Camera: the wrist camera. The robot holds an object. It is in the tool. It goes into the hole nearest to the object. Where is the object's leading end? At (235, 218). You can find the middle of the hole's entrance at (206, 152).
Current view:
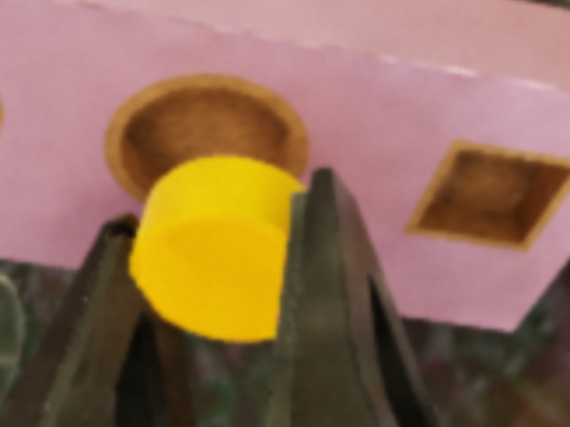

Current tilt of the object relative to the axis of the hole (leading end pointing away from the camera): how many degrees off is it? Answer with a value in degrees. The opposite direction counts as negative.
2

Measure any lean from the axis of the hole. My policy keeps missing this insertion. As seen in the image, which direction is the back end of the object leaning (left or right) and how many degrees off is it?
Left, 8 degrees

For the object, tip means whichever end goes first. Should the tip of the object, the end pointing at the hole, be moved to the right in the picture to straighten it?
No

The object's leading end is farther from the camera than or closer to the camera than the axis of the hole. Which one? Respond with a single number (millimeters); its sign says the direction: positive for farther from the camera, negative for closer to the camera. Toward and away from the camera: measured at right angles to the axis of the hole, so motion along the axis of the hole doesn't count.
-1.9

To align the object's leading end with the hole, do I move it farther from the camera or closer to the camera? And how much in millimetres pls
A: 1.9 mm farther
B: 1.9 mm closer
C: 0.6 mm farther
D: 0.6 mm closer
A
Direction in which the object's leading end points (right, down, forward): [0.16, -0.59, 0.79]
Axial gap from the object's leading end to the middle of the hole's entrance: 16.6 mm
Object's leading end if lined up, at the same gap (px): (205, 226)
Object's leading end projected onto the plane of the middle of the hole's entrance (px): (233, 144)
